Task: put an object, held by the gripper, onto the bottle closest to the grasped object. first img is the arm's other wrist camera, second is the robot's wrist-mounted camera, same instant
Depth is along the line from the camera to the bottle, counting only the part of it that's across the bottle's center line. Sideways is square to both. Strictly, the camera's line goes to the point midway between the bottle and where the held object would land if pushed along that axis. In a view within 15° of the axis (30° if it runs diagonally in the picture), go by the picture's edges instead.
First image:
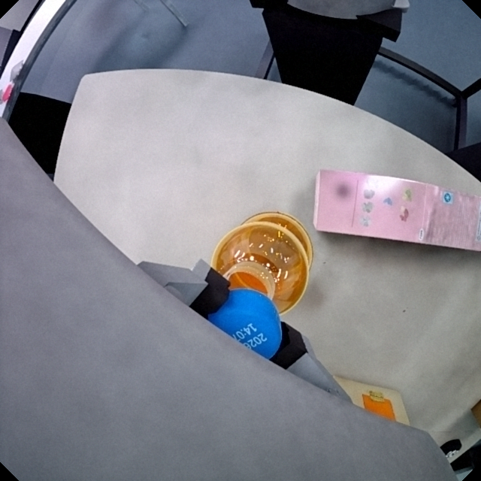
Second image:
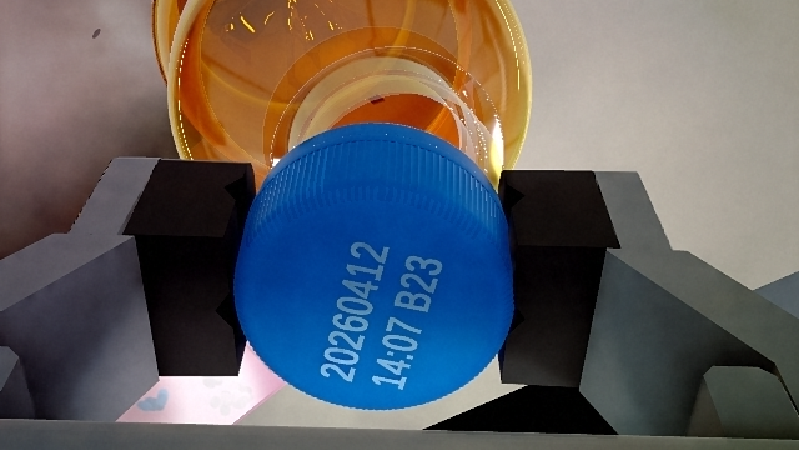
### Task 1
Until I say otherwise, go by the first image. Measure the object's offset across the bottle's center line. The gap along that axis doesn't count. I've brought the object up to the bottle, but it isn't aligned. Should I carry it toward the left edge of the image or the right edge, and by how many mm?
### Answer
The left edge, 5.3 mm

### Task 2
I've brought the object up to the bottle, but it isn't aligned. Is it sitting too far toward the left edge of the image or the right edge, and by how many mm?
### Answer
The right edge, 5.3 mm

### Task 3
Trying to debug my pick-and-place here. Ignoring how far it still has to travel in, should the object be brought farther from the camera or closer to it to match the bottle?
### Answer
Closer

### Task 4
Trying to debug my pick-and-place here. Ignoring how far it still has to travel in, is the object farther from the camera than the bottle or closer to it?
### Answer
Farther

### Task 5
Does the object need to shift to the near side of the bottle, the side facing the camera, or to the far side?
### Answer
near

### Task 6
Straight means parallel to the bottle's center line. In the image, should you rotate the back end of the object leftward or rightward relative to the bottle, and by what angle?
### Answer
Leftward, 14°

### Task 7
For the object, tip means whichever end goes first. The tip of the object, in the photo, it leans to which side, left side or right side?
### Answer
left
